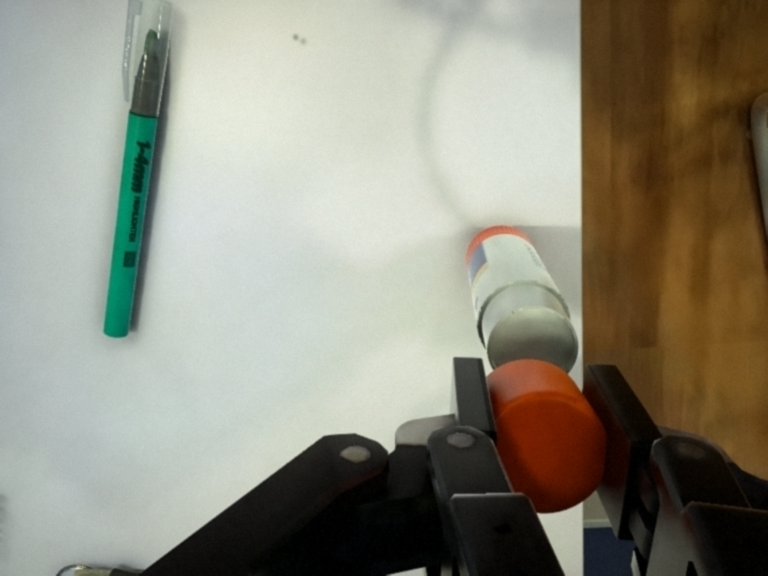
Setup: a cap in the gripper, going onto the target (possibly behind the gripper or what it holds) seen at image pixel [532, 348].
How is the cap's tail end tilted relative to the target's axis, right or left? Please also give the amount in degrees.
right, 3°

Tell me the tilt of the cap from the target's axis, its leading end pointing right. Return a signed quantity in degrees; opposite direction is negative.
-3

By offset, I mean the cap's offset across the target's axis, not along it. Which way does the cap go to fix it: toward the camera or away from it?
Toward the camera, 8.0 mm.

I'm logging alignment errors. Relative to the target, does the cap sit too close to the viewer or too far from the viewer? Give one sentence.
It sits too far from the viewer.

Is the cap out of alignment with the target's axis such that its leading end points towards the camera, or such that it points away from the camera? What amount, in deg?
away, 6°

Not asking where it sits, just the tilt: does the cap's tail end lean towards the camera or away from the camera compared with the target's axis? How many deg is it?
towards, 6°
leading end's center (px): (527, 413)
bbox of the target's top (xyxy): [486, 306, 578, 390]
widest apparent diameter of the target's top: 92 px
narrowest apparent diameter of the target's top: 82 px
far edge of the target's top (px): (544, 388)
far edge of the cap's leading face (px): (543, 464)
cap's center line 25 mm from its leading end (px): (544, 454)
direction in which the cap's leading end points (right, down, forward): [0.06, -0.17, 0.98]
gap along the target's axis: 0.0185 m
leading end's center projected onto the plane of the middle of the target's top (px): (518, 381)
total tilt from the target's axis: 7°
